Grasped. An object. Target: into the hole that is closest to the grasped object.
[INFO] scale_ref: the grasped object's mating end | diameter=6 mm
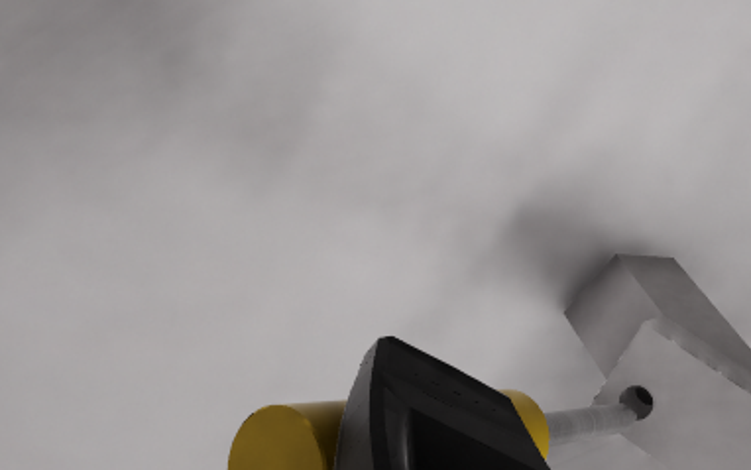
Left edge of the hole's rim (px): (618, 402)
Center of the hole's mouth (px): (636, 402)
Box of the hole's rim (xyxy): [619, 385, 653, 420]
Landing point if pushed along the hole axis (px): (635, 411)
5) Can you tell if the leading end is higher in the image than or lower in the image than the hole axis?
Lower
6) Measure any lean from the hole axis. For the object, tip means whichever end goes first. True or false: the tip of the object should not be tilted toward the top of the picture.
False
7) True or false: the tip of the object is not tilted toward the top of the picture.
True
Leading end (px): (630, 416)
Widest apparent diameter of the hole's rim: 35 px
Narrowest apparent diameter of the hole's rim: 33 px
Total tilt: 14°
